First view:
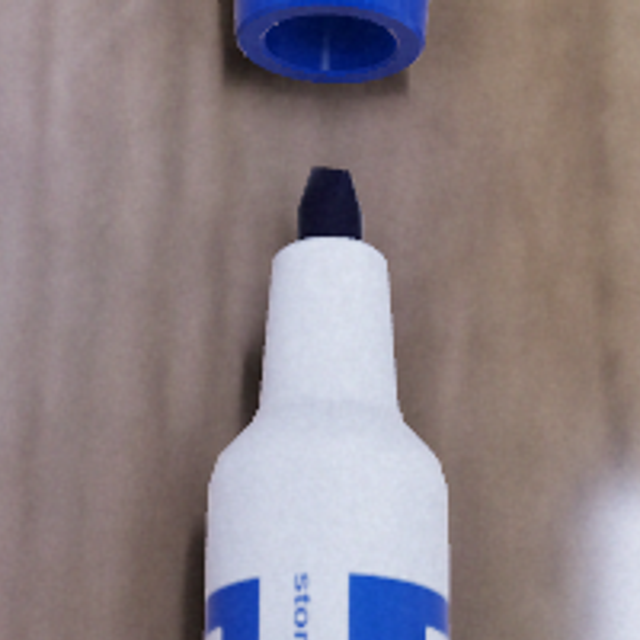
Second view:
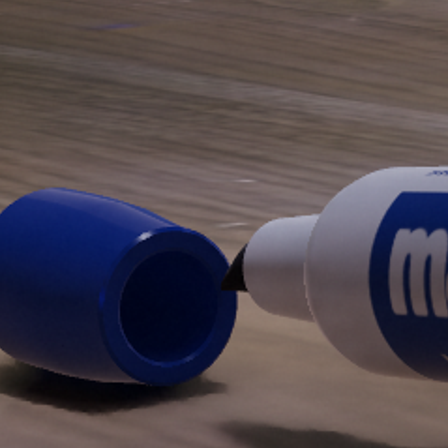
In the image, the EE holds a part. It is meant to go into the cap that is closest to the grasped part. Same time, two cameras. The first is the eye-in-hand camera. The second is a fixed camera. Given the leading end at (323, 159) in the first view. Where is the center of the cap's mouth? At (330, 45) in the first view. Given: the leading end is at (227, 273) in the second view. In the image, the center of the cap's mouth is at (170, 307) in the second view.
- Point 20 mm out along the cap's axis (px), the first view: (322, 286)
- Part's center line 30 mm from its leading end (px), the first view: (320, 528)
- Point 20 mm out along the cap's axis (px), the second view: (281, 335)
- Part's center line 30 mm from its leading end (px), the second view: (411, 282)
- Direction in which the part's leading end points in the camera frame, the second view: [-0.55, -0.04, 0.83]
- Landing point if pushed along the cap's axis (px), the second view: (165, 259)
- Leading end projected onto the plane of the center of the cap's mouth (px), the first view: (328, 19)
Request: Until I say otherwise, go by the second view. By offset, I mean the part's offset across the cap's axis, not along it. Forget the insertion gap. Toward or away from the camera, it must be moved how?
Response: Away from the camera
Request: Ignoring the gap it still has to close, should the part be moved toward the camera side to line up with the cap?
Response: No
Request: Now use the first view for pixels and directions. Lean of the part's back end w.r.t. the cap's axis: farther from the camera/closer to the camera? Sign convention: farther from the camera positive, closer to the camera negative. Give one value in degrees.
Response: -5
